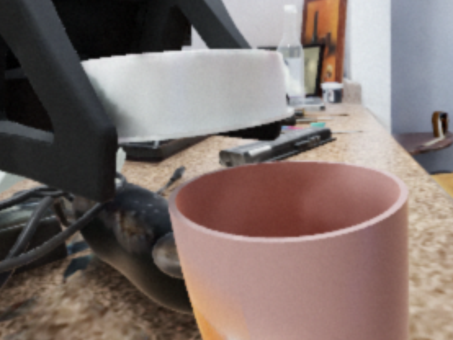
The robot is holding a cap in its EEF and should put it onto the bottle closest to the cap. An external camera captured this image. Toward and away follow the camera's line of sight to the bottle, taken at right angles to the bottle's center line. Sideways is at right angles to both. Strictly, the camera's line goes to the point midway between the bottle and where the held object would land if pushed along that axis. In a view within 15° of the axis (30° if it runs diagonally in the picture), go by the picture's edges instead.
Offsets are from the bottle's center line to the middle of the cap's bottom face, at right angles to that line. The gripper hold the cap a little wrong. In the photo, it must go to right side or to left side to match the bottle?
Right side

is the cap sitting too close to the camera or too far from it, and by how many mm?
too far from the camera, 19.4 mm

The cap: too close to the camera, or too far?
Too far

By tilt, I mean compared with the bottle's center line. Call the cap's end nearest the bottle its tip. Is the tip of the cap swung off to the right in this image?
Yes.

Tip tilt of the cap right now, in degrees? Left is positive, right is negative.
-4°

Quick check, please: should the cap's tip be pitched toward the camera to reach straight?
No
